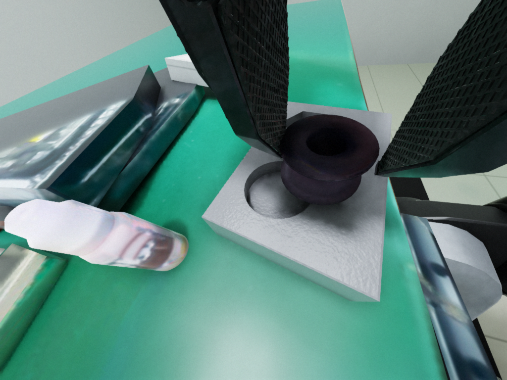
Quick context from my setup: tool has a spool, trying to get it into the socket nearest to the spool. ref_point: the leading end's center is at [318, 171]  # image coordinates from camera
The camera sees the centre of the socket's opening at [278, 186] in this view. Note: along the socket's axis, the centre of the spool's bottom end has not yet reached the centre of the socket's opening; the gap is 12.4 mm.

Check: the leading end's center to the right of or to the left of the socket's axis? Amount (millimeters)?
17 mm right
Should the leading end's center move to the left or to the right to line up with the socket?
left
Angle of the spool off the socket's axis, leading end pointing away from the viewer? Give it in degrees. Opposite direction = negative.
1
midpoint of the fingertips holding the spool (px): [321, 160]
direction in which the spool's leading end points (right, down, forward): [0.13, 0.55, 0.82]
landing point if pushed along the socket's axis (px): [313, 187]
